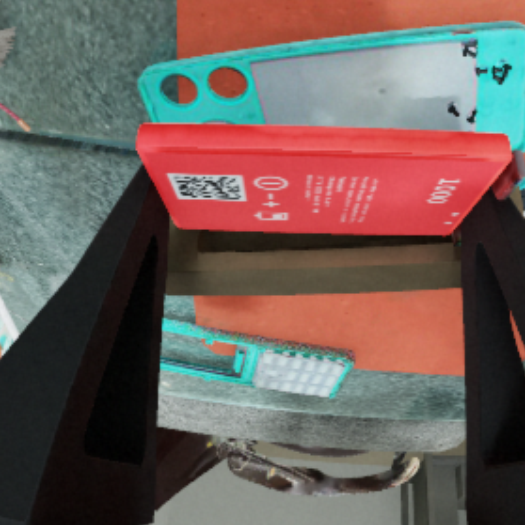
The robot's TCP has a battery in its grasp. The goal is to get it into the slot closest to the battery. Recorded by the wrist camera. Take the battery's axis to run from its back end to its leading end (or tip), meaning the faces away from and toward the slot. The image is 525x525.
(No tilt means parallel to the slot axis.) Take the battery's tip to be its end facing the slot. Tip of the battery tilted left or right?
Left
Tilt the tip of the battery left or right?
Right
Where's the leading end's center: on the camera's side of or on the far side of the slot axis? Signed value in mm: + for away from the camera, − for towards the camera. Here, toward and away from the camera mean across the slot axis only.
-3
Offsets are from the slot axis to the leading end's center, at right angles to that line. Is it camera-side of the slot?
Yes.
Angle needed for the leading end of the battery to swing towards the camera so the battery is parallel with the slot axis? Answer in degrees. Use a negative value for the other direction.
12
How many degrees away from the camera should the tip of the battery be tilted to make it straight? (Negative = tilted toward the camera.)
-12°
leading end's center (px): [320, 224]
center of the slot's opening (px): [326, 231]
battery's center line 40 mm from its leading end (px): [333, 146]
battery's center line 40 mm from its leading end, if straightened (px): [284, 120]
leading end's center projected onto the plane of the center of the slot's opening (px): [327, 242]
